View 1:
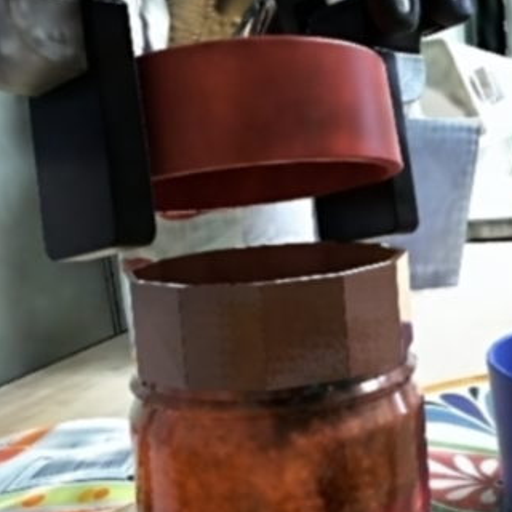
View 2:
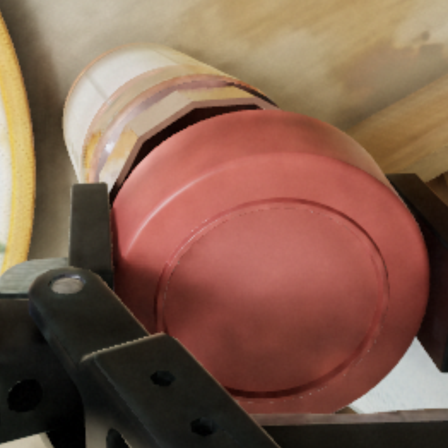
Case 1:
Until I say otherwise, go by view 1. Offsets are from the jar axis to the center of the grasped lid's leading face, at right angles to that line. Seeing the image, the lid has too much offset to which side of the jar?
The left
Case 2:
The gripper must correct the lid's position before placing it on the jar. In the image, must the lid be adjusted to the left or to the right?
To the right
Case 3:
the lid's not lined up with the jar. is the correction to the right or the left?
to the right
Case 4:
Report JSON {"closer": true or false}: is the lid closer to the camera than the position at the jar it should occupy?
{"closer": false}
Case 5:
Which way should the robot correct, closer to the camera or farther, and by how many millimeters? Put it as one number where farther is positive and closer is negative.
-1.7 mm
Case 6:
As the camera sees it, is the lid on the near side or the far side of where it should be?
the far side
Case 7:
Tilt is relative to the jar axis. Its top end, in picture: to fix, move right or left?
right
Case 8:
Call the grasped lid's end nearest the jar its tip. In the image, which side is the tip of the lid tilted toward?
Right
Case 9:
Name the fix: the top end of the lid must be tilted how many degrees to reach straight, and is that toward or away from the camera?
11.2 degrees toward the camera
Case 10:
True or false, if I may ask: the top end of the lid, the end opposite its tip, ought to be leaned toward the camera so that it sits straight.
True
